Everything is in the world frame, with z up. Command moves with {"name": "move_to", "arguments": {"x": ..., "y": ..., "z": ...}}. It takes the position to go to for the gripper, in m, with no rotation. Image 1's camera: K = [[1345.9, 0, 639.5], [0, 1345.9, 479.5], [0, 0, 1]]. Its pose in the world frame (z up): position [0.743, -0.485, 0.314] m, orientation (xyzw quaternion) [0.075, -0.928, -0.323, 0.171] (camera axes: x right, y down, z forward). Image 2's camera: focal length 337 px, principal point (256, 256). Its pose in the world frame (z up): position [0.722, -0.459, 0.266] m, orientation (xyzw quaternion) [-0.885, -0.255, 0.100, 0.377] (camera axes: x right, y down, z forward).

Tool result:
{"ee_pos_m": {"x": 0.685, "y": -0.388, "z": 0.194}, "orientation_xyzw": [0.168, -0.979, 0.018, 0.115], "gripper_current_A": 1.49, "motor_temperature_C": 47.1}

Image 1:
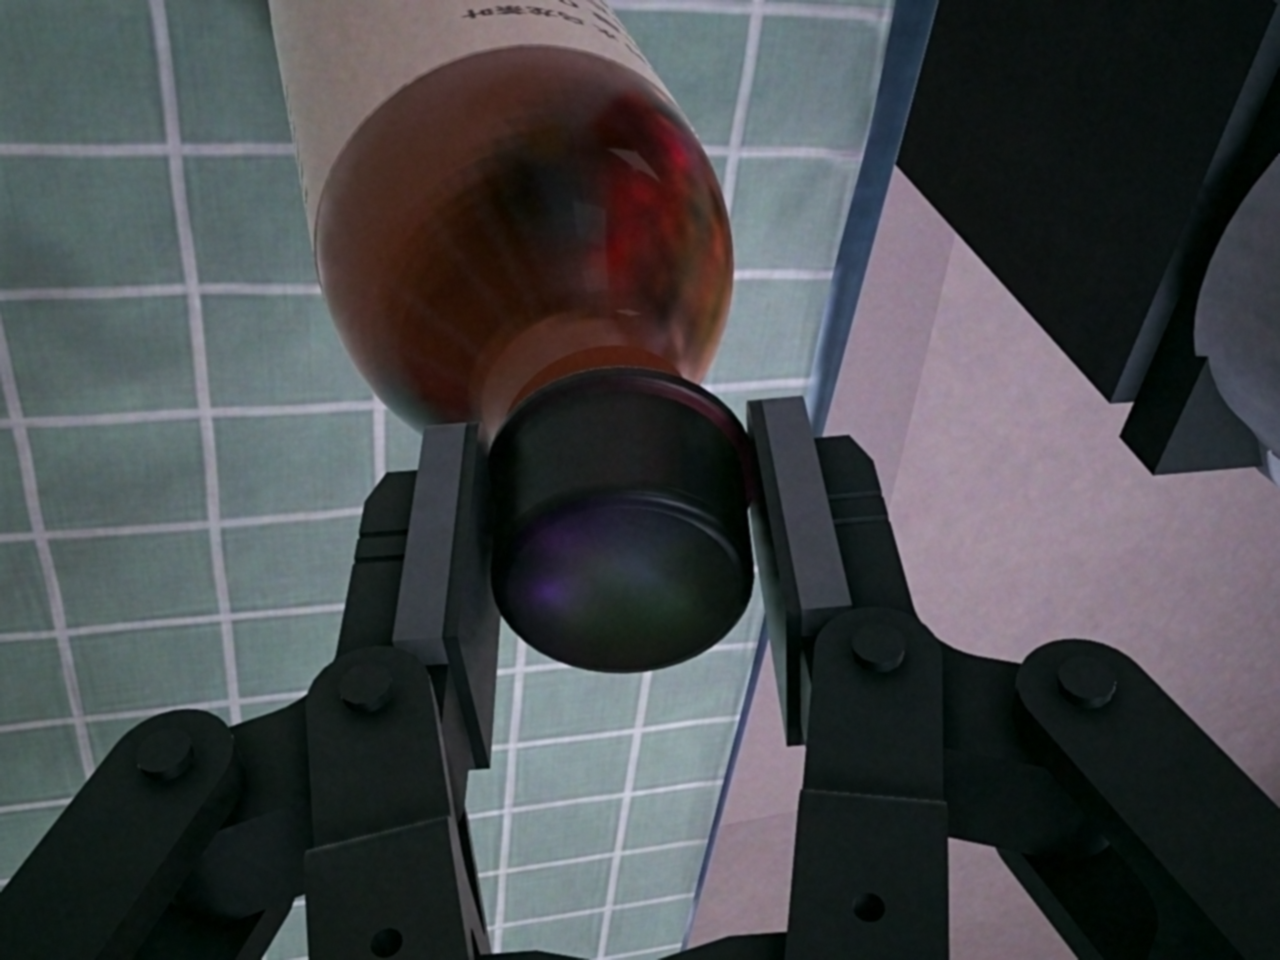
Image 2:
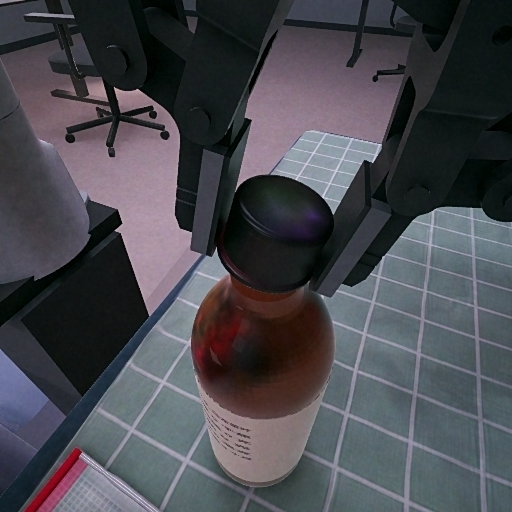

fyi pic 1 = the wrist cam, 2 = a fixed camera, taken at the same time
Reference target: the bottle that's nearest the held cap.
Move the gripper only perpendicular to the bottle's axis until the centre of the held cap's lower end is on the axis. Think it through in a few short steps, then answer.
Now at {"x": 0.685, "y": -0.388, "z": 0.194}
Move by {"x": -0.001, "y": 0.002, "z": 0.000}
x: 0.685 - 0.001 = 0.684
y: -0.388 + 0.002 = -0.386
z: 0.194 + 0.000 = 0.194
So: {"name": "move_to", "arguments": {"x": 0.684, "y": -0.386, "z": 0.194}}

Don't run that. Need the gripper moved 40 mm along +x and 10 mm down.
{"name": "move_to", "arguments": {"x": 0.725, "y": -0.388, "z": 0.184}}
